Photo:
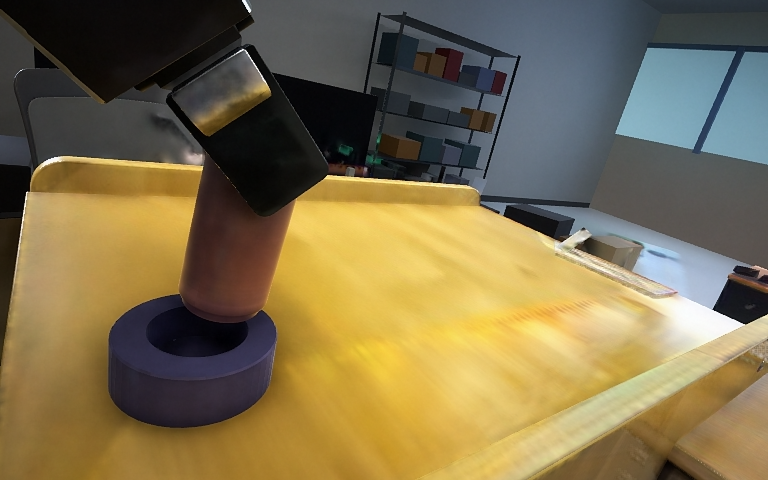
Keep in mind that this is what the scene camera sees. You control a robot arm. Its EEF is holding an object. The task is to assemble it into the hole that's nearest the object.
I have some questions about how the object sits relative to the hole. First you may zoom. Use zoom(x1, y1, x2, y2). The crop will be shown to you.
zoom(70, 160, 310, 400)
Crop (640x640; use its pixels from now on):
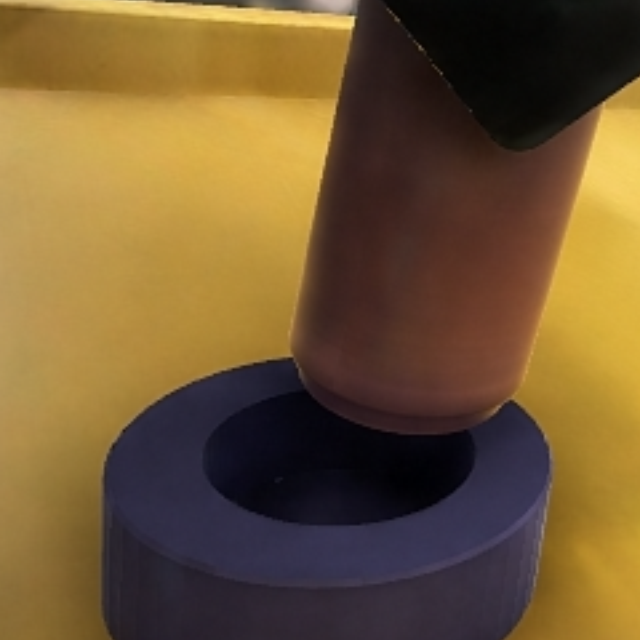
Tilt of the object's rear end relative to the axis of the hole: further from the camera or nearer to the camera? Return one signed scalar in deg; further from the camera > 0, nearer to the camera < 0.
-3
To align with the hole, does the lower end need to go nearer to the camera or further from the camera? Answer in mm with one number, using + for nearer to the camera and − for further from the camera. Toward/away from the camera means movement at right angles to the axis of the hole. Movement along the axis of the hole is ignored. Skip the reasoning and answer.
9.6
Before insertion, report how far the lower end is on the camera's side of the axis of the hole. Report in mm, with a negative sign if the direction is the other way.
-9.6
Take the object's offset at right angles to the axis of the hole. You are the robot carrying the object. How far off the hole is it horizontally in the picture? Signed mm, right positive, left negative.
+5.8 mm
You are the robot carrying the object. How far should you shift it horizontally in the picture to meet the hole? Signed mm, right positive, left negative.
-5.8 mm
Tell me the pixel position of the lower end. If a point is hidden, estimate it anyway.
(405, 378)
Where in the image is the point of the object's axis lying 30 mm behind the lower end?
(461, 155)
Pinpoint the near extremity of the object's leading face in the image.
(400, 437)
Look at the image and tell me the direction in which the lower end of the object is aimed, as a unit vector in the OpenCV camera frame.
[-0.33, 0.89, 0.32]
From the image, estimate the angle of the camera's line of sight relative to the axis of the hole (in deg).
57°
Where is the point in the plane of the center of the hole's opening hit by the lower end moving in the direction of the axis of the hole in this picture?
(402, 407)
